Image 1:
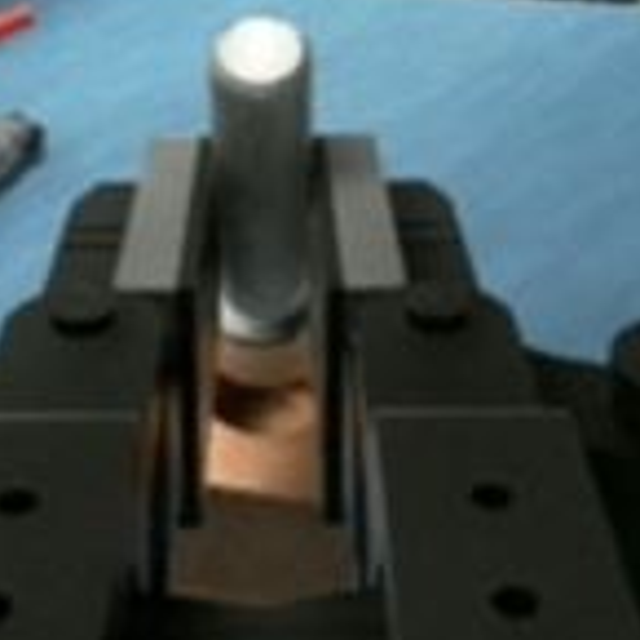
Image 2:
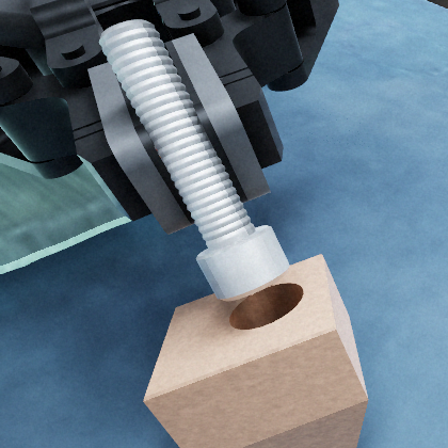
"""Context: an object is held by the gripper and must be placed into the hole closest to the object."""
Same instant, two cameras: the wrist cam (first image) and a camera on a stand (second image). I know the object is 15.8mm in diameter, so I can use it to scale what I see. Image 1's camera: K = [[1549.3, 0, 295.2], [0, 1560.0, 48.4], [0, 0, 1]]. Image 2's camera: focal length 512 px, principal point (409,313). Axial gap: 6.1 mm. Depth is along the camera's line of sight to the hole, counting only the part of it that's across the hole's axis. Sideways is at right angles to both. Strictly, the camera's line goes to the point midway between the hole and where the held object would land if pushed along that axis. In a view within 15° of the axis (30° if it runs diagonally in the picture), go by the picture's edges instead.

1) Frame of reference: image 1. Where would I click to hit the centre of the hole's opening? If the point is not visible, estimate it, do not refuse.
(266,377)
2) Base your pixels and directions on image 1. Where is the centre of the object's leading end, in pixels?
(265,329)
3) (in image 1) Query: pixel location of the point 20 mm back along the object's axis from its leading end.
(263,231)
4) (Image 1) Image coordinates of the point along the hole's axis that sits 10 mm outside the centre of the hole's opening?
(266,318)
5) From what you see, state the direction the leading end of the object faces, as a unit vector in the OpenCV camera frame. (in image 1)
[0.00, 0.65, 0.76]
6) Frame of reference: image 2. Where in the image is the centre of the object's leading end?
(255,284)
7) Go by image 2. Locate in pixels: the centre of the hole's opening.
(266,305)
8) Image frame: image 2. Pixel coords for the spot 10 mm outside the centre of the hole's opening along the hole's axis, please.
(245,265)
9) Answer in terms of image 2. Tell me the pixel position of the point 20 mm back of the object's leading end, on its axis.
(208,192)
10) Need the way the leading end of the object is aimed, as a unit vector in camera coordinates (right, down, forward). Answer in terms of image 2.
[0.35, 0.87, 0.36]
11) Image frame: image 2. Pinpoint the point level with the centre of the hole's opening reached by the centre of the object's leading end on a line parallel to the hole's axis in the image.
(268,308)
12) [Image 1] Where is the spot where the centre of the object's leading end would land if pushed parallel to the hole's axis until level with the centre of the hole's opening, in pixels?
(265,365)
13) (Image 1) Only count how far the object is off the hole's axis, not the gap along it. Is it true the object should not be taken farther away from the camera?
Yes
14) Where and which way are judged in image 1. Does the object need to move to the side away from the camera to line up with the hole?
No
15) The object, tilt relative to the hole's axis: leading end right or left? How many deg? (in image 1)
0°
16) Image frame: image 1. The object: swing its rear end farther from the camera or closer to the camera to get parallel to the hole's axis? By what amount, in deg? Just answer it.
12° farther
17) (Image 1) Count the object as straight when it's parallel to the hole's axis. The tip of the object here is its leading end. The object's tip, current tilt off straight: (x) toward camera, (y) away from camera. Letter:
y
